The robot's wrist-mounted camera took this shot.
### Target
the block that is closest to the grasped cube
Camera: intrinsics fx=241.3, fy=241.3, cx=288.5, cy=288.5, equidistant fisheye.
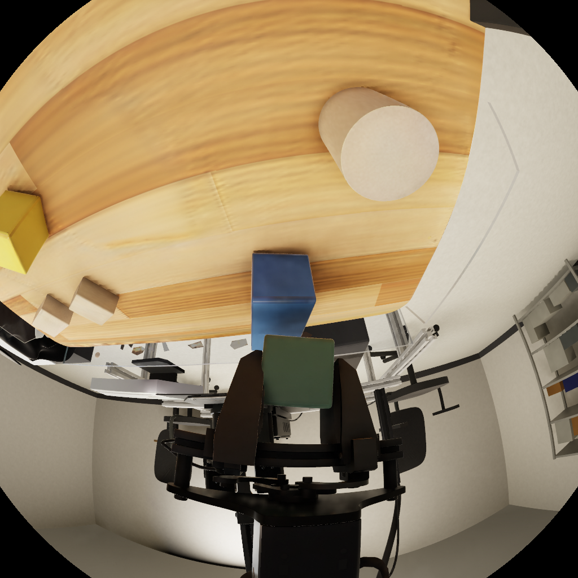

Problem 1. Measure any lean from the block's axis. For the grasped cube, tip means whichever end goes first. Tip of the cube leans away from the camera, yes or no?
No
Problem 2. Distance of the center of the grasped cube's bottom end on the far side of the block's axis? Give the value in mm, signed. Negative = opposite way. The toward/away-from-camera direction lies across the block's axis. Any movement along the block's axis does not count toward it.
-9.6
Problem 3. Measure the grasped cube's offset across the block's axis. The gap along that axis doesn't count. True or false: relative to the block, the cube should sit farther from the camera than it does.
True
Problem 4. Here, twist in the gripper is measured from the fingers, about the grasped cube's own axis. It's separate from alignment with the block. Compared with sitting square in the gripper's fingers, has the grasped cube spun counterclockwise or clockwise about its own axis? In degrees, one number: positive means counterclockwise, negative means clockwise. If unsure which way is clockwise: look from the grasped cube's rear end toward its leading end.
7
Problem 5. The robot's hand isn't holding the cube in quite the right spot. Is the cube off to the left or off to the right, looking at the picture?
It's off to the right.
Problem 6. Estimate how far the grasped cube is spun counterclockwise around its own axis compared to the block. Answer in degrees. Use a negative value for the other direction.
7
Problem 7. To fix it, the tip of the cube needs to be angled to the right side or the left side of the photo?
It needs to be angled to the left side.
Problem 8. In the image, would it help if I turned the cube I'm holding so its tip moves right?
No
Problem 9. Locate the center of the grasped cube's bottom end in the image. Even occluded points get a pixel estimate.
[298, 343]
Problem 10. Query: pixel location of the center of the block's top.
[278, 331]
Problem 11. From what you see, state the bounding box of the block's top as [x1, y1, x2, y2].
[251, 300, 317, 351]
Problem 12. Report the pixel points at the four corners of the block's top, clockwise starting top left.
[251, 300], [317, 301], [295, 350], [251, 351]
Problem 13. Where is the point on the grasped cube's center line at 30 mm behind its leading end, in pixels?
[293, 405]
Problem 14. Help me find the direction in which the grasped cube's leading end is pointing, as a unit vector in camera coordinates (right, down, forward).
[0.08, -0.90, 0.42]
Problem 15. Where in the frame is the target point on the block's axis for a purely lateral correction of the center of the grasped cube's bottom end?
[279, 351]
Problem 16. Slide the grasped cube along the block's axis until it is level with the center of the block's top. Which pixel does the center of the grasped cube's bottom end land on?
[295, 321]
